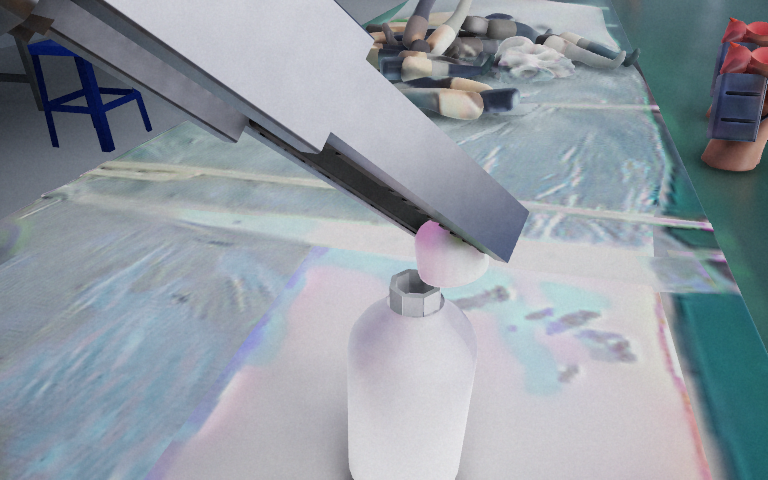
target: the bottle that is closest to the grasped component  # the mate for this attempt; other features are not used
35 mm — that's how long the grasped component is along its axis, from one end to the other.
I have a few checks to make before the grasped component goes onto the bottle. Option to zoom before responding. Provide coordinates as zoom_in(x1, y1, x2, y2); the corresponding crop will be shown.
zoom_in(350, 140, 590, 380)
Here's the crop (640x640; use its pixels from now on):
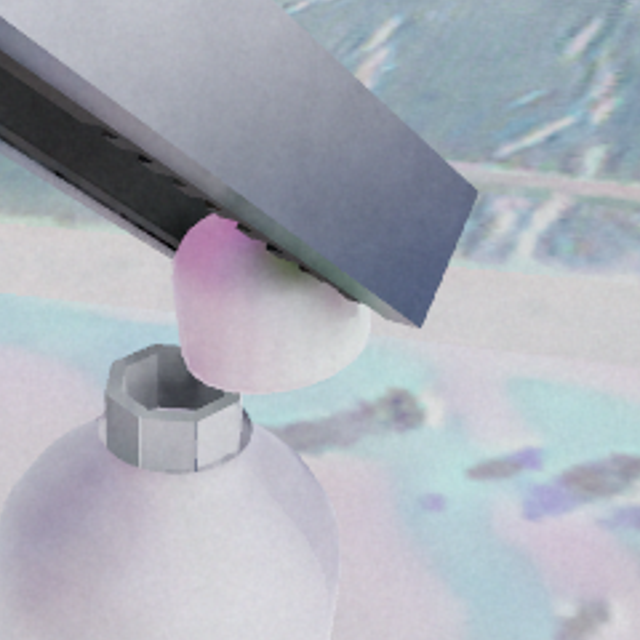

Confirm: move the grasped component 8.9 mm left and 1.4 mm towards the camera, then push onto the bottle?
No. Swing the grasped component's tail end 8° right and 3° away from the camera, pivoting on its lower end. Then make that move, and guide it straight on.

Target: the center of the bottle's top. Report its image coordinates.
(173, 381)

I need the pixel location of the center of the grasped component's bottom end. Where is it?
(275, 346)

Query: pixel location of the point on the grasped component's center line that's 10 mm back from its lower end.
(262, 251)

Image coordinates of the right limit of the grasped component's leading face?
(371, 337)

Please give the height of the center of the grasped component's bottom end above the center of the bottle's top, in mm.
3.1 mm

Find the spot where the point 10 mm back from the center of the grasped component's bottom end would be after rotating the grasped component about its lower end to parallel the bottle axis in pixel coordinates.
(280, 247)
